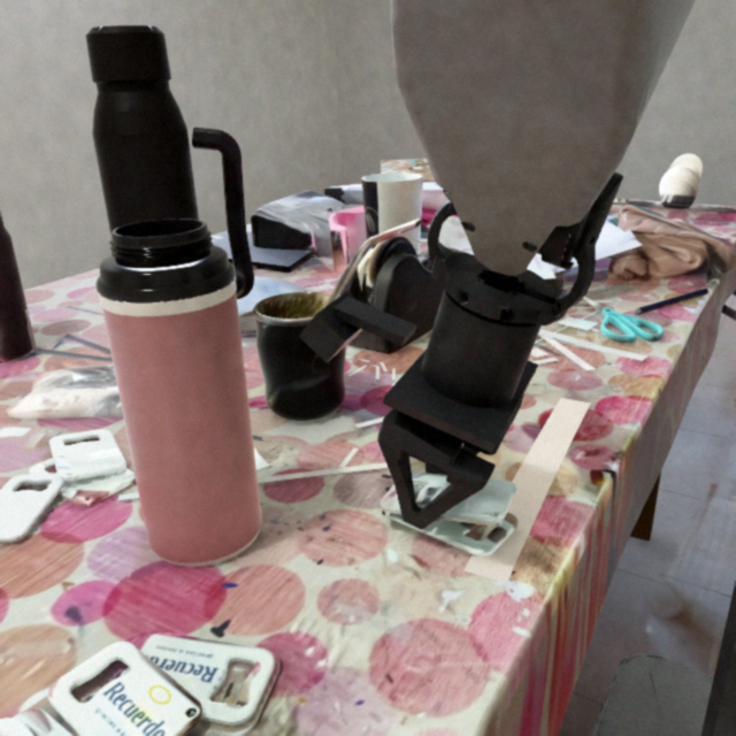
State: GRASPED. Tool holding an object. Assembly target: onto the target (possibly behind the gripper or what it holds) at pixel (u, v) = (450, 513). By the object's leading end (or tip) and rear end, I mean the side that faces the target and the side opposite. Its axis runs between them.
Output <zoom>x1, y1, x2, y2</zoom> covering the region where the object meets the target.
<zoom>310, 360, 560, 610</zoom>
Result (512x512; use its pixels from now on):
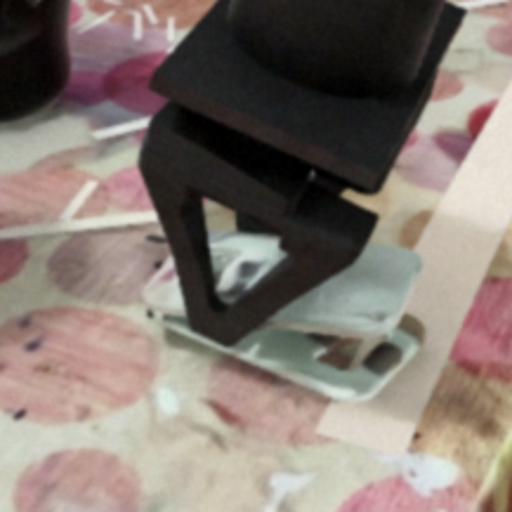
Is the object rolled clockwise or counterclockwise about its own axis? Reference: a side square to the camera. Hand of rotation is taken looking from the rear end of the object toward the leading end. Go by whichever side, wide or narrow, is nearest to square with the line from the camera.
Clockwise
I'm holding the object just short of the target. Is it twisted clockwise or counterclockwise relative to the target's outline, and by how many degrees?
Counterclockwise, 13 degrees.
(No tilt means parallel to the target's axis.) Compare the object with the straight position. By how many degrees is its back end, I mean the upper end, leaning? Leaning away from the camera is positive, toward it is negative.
+3°
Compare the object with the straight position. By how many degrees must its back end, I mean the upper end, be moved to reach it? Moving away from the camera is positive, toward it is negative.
-3°
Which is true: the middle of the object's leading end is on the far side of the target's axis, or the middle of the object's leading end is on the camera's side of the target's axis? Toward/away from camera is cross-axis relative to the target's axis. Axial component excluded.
Camera's side
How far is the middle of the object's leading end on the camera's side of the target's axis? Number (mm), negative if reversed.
5
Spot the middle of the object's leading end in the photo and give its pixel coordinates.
(282, 286)
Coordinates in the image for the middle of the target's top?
(287, 315)
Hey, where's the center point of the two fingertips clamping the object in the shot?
(234, 289)
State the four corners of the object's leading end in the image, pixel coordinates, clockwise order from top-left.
(192, 237), (430, 260), (390, 344), (134, 312)
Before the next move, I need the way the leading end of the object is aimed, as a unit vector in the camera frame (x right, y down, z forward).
[0.15, 0.93, 0.33]
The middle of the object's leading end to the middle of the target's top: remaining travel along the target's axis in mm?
15 mm
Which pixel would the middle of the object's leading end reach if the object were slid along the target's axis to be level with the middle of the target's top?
(282, 324)
